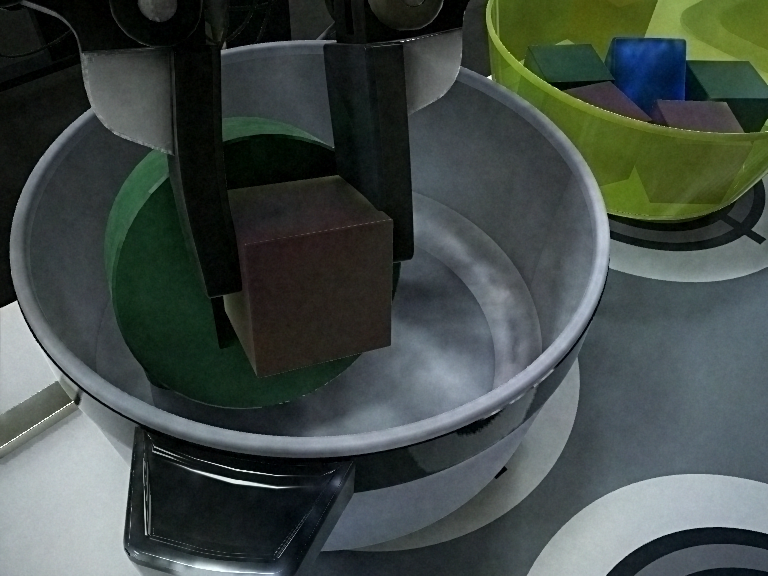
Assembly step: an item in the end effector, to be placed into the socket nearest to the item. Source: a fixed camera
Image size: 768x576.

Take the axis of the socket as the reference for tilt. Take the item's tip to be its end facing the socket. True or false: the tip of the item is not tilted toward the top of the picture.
False
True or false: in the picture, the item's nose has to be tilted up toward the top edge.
False
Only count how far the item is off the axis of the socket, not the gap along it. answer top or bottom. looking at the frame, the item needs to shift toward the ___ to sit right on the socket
bottom
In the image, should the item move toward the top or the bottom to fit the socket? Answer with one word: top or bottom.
bottom
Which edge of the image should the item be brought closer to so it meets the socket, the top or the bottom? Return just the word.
bottom
